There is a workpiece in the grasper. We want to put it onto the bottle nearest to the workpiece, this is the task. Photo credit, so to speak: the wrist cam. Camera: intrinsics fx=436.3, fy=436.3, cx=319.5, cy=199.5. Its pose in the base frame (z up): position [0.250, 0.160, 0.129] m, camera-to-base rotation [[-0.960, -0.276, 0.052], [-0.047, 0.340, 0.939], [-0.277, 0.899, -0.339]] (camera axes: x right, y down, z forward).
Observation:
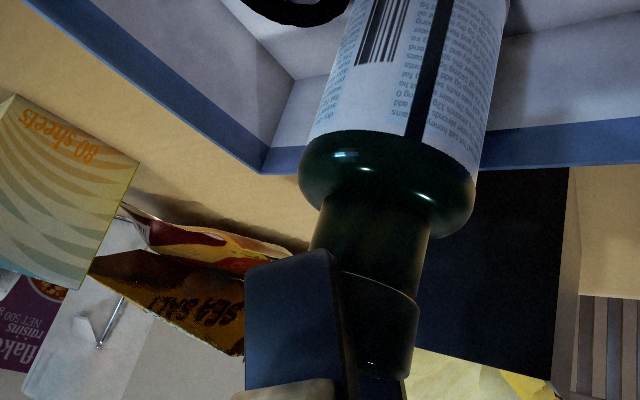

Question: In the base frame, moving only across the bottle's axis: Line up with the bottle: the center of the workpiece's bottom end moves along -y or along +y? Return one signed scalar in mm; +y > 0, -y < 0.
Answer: 0
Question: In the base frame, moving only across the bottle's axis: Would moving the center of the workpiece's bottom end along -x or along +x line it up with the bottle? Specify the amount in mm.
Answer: -x, 3 mm
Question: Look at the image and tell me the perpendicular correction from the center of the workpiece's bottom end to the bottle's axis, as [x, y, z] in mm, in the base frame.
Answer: [-2.8, 0.1, 0.0]
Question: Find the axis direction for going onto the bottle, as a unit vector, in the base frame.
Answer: [0.00, 0.00, -1.00]
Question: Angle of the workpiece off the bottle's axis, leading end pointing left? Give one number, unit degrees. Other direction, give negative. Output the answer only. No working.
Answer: +1
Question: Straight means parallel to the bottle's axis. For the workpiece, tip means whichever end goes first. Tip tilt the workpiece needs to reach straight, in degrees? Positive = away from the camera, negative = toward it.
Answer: -4°
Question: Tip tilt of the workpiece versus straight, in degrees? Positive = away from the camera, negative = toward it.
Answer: +4°
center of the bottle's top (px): (358, 282)
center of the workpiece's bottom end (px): (345, 291)
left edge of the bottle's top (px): (302, 266)
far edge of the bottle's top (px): (355, 292)
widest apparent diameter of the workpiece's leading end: 151 px
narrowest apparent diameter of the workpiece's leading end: 35 px
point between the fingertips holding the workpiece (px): (328, 289)
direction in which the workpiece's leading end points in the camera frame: [0.27, -0.88, 0.40]
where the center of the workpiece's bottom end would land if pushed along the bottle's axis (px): (348, 279)
